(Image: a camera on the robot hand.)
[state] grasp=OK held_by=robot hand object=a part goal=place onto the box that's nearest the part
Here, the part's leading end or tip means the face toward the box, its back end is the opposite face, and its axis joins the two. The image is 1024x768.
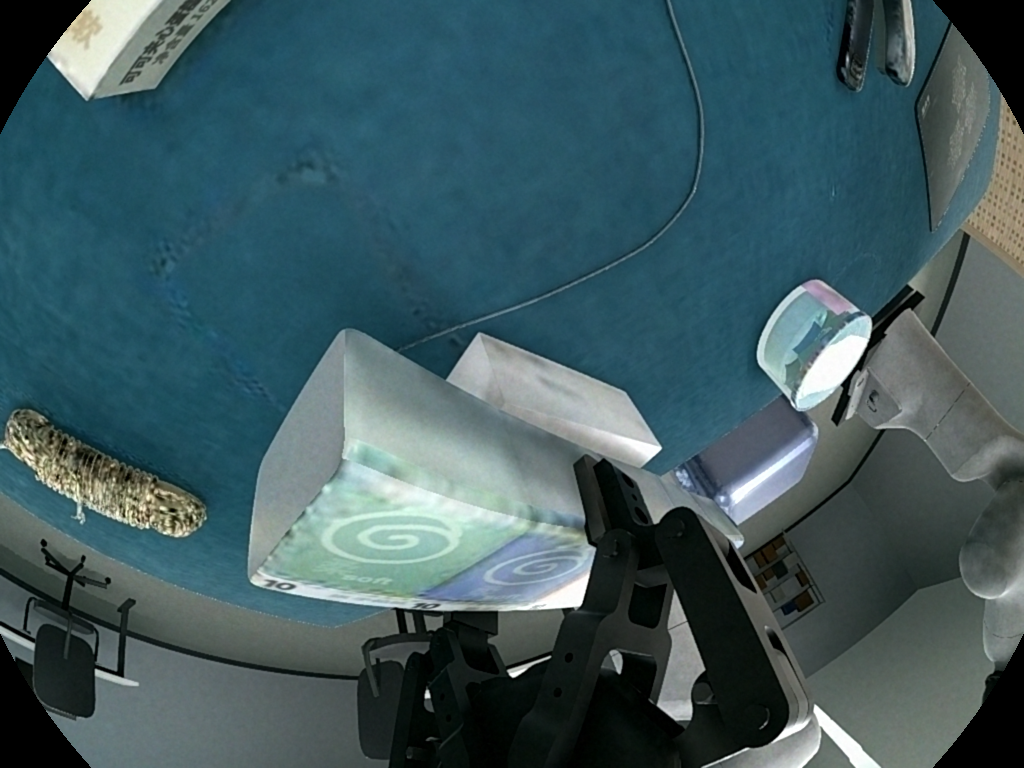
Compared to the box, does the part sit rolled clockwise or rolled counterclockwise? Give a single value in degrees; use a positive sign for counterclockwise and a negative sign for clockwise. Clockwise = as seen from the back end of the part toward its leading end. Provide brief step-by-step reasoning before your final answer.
Across its leading end, its midline runs from [523, 532] to [627, 456]
Matched to the box, that would run from [530, 533] to [621, 453]
So it's rolled about 9° clockwise
Answer: -9

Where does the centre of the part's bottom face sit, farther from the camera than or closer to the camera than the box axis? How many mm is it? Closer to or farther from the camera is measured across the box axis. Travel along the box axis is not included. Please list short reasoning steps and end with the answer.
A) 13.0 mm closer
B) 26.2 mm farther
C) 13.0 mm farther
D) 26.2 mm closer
Leading end at [572, 498], box at [566, 465]
Gap along the axis ≈ 26.6 mm
Pushed straight on, it lands at [554, 457]
Its miss has a component of 12.1 px closer to the camera
Scale that way ≈ 0.93 px/mm
Offset = 12.1 / 0.93 = 13.0 mm
Answer: A

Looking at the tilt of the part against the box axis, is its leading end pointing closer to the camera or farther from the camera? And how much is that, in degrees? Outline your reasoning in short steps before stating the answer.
If it were straight, the part would be seen about 64° from end-on
It's seen about 64° from end-on
Its back end leans 64 - 64 = 0°
Answer: 0 deg

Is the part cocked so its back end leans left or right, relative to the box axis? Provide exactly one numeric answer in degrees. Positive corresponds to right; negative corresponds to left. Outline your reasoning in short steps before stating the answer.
Leading end at [572, 498]
30 mm back along its center line: [594, 550]
If it were straight, that would be at [594, 550]
The difference has a component of 0.6 px left
At about 2.16 px/mm, that's 0.6 / 2.16 = 0.3 mm
Its back end leans asin(0.3 / 30) = 1° that way, so its leading end points right
Answer: -1

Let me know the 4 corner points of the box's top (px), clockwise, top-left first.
[505, 402], [663, 448], [602, 502], [440, 482]

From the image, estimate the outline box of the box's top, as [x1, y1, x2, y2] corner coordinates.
[440, 402, 663, 502]

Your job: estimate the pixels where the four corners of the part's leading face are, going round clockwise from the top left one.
[341, 317], [711, 497], [638, 547], [257, 468]

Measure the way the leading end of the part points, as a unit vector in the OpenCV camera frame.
[-0.26, -0.66, 0.70]
